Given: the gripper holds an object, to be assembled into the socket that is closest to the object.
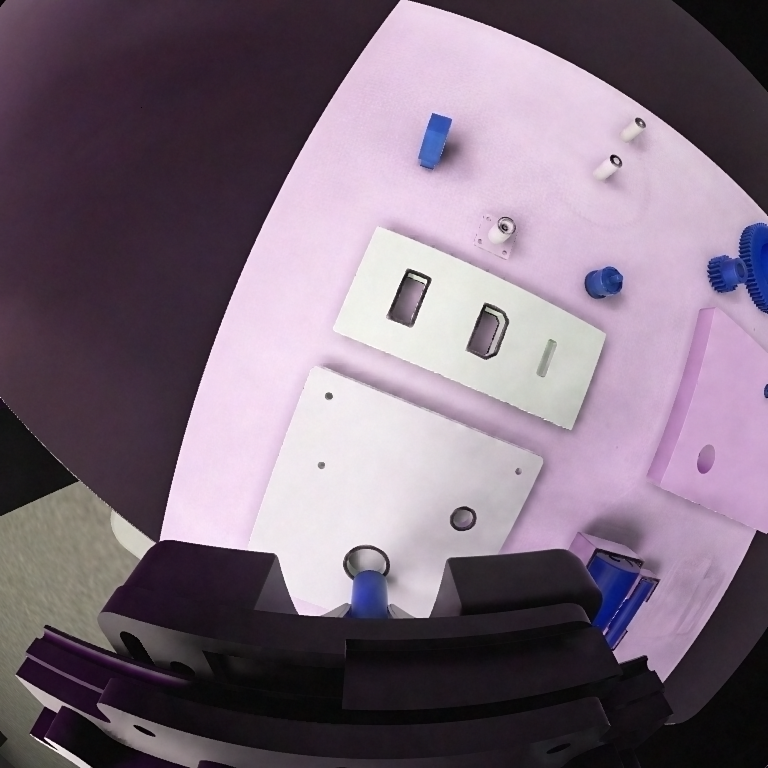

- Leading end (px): [370, 583]
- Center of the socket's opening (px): [366, 565]
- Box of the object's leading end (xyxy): [352, 569, 387, 597]
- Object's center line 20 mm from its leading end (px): [369, 608]
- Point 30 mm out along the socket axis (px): [364, 602]
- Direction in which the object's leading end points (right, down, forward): [-0.02, -0.07, 1.00]
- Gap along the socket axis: 3.7 mm
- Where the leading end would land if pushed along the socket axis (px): [370, 579]

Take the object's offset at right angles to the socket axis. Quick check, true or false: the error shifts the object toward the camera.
False

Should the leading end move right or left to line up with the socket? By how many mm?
Left, 1.9 mm
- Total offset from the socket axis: 8.1 mm
